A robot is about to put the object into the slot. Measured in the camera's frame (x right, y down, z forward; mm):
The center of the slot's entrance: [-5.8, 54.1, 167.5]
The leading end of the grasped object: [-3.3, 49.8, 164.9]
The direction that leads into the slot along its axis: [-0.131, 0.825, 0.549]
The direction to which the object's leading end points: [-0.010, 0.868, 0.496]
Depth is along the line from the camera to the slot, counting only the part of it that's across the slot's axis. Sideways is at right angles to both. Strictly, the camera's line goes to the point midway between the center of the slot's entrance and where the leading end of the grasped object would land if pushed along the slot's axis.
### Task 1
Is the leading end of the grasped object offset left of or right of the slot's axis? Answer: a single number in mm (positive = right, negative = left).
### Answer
1.7
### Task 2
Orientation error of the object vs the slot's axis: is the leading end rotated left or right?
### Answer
Right
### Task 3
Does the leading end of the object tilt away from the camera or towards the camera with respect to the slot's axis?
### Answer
Towards
